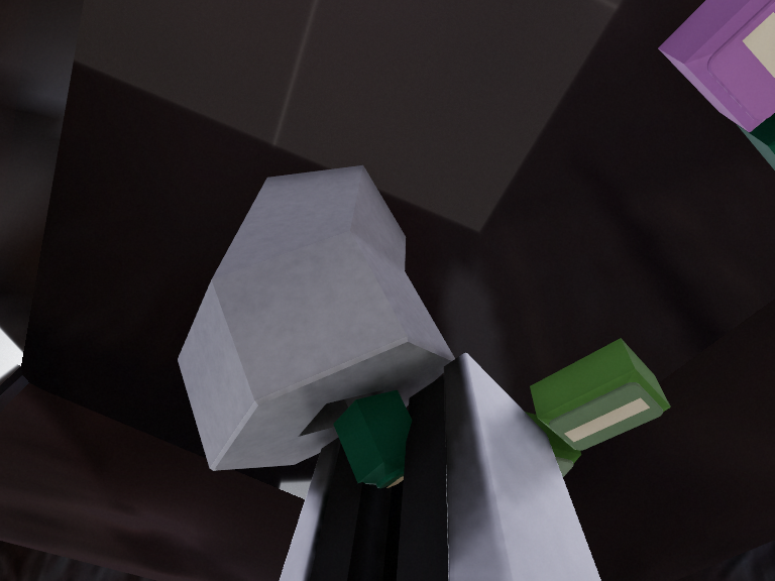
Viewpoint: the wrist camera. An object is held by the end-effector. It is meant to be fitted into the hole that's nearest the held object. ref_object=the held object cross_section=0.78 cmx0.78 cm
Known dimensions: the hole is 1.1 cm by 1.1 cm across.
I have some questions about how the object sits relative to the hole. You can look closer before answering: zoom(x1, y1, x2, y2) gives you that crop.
zoom(280, 290, 480, 490)
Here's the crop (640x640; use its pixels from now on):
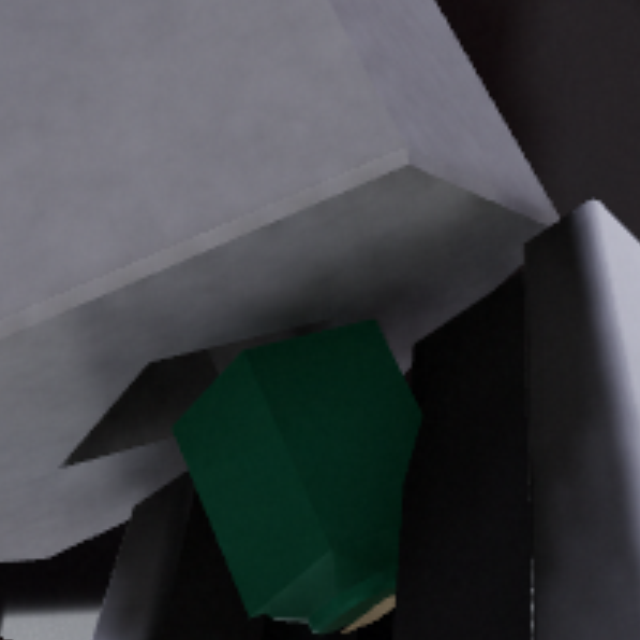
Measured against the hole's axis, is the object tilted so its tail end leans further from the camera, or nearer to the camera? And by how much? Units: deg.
0 deg
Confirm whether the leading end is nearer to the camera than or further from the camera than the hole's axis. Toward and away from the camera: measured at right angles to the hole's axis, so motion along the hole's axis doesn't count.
nearer
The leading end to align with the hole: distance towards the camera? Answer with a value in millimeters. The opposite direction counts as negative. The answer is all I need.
-1.6
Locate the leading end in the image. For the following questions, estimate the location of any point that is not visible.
[273, 372]
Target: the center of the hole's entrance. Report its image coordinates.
[197, 393]
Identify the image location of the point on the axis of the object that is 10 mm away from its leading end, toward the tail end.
[362, 571]
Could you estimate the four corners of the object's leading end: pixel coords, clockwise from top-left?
[243, 349], [375, 318], [299, 393], [171, 427]
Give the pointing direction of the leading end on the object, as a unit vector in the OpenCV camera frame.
[-0.42, -0.79, 0.44]
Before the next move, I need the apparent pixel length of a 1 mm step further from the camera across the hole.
5.8
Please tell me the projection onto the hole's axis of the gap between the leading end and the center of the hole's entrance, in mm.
1.2 mm
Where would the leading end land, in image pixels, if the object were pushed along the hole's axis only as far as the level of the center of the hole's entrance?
[263, 350]
